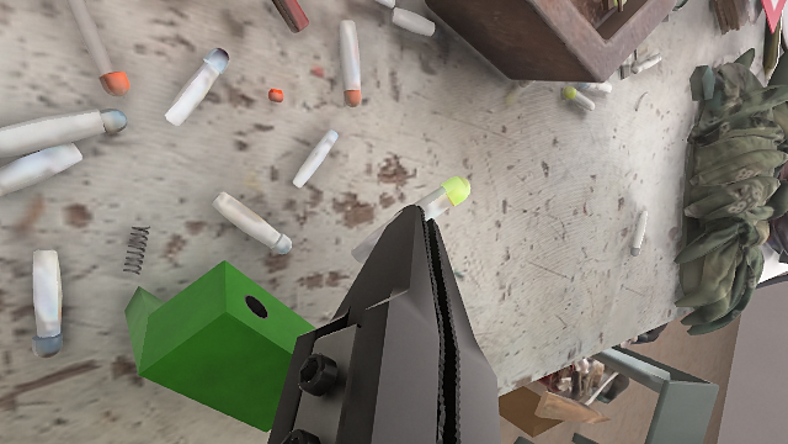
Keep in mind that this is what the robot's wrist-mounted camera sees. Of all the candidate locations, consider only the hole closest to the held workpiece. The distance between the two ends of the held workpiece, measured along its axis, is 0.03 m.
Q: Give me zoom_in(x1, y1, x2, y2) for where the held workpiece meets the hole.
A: zoom_in(190, 114, 520, 444)
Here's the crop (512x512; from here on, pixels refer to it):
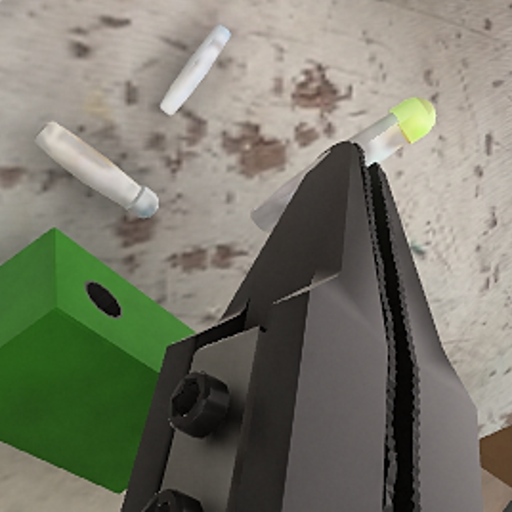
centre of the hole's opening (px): [103, 299]
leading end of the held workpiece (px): [257, 224]
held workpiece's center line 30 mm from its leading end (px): [431, 105]
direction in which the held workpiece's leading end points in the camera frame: [-0.82, 0.57, 0.10]
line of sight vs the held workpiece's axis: 78°
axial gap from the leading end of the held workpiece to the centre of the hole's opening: 26.6 mm
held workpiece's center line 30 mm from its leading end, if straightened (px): [429, 102]
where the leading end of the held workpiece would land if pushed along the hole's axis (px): [113, 327]
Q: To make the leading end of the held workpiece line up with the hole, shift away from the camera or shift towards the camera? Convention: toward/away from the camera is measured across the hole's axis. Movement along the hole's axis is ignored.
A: away
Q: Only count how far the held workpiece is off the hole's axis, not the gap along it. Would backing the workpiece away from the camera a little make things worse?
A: No
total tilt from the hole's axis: 1°
